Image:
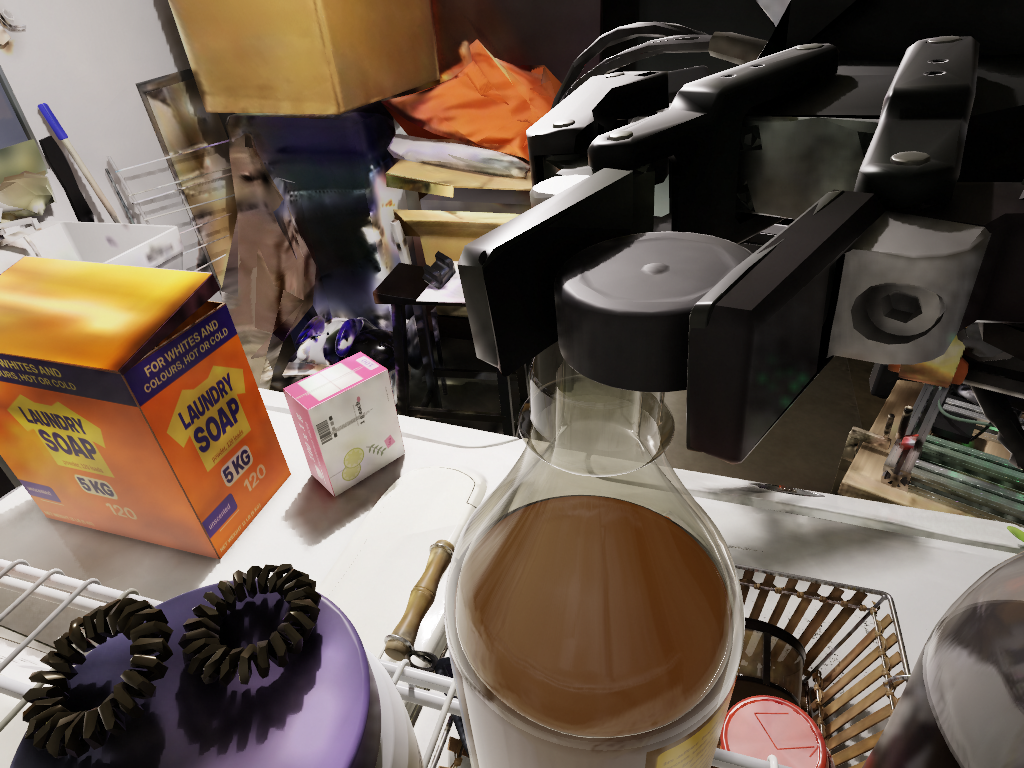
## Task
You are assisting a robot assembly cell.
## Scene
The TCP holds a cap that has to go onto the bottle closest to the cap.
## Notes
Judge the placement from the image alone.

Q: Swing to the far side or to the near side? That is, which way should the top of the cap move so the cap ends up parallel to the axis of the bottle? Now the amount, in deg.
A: far side, 1.2°

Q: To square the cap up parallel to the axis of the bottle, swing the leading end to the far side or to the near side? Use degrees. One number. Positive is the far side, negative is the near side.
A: -1.2

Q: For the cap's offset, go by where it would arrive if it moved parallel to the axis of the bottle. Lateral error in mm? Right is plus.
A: 9.4 mm

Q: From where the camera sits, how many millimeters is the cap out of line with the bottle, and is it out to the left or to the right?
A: 9.4 mm, to the right

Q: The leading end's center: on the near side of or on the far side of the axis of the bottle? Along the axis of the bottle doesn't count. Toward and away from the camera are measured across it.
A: near side

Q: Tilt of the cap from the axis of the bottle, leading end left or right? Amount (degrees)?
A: right, 4.3°

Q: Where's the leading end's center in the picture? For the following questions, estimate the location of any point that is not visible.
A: [655, 336]

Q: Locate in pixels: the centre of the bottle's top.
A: [596, 364]

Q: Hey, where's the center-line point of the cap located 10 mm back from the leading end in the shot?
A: [655, 277]

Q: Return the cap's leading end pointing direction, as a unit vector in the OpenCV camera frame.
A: [0.14, 0.82, 0.56]

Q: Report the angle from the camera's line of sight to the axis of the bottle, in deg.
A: 57.4°

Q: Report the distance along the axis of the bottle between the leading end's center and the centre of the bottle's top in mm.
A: 10.4 mm

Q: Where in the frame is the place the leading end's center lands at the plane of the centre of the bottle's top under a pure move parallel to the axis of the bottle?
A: [650, 390]

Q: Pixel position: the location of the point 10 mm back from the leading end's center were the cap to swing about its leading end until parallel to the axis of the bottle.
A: [660, 276]
